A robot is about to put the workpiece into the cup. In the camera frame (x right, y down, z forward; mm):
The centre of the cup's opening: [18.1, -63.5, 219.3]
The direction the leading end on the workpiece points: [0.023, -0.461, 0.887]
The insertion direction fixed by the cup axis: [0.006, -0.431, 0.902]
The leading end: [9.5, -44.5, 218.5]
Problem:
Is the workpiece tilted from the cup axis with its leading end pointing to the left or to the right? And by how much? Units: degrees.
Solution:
1° right
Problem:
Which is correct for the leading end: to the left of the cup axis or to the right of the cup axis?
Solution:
Left
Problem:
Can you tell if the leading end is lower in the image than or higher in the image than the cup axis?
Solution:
Lower
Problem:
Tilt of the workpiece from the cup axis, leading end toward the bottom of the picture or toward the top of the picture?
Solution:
Up
